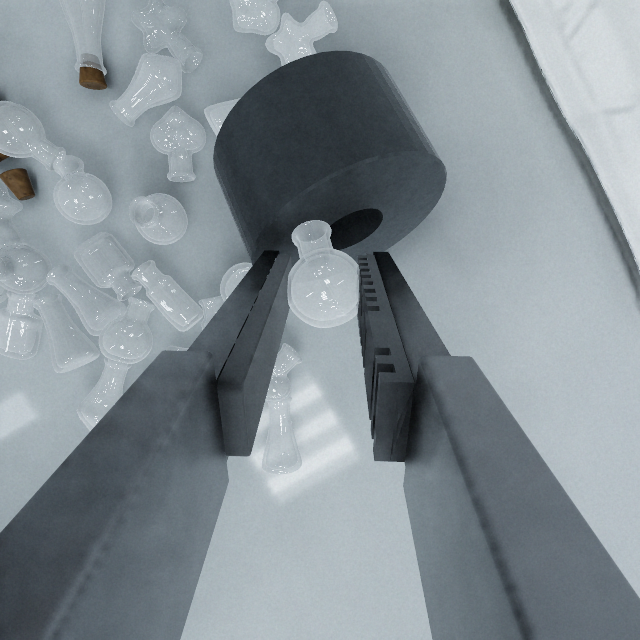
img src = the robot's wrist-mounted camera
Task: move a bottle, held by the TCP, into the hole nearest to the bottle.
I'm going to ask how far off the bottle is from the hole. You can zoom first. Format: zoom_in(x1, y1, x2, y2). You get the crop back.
zoom_in(150, 120, 430, 400)
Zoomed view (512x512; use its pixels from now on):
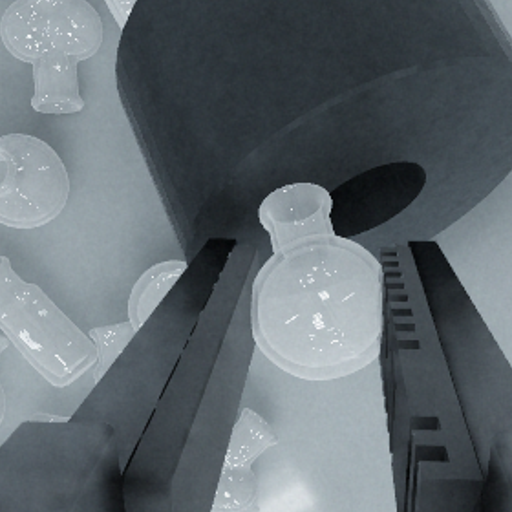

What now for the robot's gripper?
Tilt the bottle's rear end 8° to the right and 7° further from the camera, pivoting on its leading end. Move the bottle 9.5 mm to the right and 16.4 mm further from the camera. Then push it straight in.

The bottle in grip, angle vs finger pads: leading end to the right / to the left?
left

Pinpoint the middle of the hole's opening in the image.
(367, 203)

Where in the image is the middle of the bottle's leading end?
(293, 203)

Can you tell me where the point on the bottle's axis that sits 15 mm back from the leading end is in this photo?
(319, 302)

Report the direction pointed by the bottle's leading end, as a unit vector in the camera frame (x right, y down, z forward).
[-0.23, -0.91, 0.35]

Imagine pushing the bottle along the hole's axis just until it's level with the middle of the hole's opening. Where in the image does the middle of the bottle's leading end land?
(286, 187)

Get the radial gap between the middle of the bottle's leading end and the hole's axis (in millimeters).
18.9
